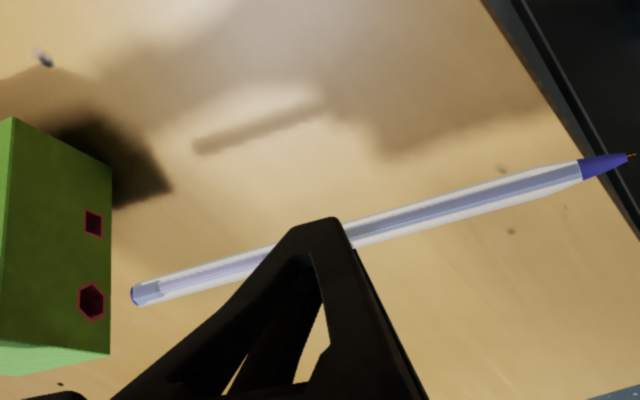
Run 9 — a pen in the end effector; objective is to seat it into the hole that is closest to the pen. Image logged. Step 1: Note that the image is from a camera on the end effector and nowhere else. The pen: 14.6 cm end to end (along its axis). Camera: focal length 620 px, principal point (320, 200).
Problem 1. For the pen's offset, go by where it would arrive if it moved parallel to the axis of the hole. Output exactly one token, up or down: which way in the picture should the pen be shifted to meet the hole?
up
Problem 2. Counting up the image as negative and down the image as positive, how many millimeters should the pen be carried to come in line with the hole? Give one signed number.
-2 mm
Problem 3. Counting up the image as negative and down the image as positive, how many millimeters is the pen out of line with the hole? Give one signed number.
+2 mm
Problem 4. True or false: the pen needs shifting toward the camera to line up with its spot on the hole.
False
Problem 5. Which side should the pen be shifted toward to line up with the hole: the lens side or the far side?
the far side
